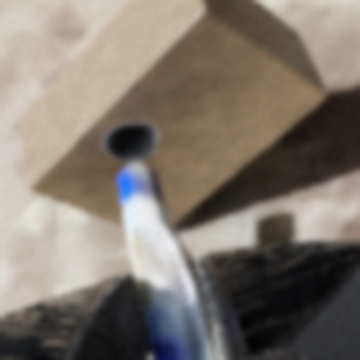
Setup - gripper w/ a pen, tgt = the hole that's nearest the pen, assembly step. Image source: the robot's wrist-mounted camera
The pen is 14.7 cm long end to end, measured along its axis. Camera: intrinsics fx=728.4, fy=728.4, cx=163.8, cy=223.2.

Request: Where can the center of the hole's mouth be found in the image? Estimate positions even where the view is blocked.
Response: (130, 143)

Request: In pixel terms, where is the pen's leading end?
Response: (136, 169)

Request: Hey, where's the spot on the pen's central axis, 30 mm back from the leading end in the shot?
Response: (164, 298)

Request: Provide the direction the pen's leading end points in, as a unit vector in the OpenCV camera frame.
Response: [-0.20, -0.88, 0.43]

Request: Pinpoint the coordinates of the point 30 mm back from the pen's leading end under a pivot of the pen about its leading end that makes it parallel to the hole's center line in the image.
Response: (163, 285)

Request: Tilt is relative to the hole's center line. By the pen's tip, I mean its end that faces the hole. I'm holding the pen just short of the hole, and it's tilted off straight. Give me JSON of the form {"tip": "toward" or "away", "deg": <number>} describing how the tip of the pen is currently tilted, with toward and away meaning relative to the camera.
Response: {"tip": "toward", "deg": 11}

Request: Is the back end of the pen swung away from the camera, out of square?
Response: Yes

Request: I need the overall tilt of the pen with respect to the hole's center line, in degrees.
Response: 11 degrees
